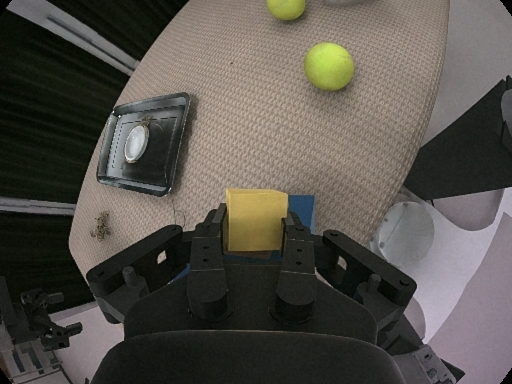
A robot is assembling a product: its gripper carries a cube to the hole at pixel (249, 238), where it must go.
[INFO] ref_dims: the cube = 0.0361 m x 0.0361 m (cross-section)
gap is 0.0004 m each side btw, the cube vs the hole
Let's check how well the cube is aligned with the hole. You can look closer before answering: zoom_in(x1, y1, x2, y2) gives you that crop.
zoom_in(150, 130, 340, 320)
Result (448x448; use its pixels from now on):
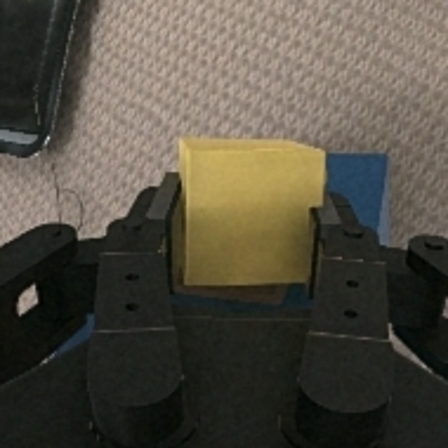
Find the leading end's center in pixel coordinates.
(241, 264)
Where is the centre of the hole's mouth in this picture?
(235, 256)
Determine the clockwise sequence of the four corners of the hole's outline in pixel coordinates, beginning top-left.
(206, 224), (299, 230), (272, 296), (165, 283)
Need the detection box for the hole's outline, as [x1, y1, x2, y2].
[165, 224, 299, 296]
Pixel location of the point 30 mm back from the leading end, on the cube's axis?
(245, 164)
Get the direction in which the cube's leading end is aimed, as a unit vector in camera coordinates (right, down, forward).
[-0.04, 1.00, 0.08]
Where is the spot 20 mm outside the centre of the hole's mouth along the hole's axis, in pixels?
(226, 207)
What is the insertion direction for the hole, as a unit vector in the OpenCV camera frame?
[0.13, 0.91, 0.39]
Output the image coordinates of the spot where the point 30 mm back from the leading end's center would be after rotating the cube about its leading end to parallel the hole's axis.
(226, 175)
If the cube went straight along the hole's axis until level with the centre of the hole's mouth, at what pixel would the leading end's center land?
(246, 294)
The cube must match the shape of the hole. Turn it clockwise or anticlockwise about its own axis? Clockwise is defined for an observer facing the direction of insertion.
clockwise
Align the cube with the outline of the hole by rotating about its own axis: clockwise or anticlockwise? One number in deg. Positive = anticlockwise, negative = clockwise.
-29
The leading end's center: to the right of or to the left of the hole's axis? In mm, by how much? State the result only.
right, 1 mm
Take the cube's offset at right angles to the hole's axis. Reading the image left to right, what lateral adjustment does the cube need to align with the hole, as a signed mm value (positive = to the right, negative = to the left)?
-1 mm
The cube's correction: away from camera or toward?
Away from the camera.
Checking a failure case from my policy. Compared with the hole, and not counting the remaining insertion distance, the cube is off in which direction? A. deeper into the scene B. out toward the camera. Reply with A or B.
B
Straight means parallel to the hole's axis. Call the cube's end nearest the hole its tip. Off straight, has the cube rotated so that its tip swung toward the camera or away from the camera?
Toward the camera
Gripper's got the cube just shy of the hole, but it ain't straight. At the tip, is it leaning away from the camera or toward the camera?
Toward
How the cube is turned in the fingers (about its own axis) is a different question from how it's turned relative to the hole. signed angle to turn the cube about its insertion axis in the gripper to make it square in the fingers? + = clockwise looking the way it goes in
+10°
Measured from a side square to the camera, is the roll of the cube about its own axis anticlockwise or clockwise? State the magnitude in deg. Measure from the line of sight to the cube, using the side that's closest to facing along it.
anticlockwise, 11 degrees
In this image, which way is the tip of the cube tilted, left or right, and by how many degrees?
Left, 11 degrees
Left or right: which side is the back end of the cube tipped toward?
Right
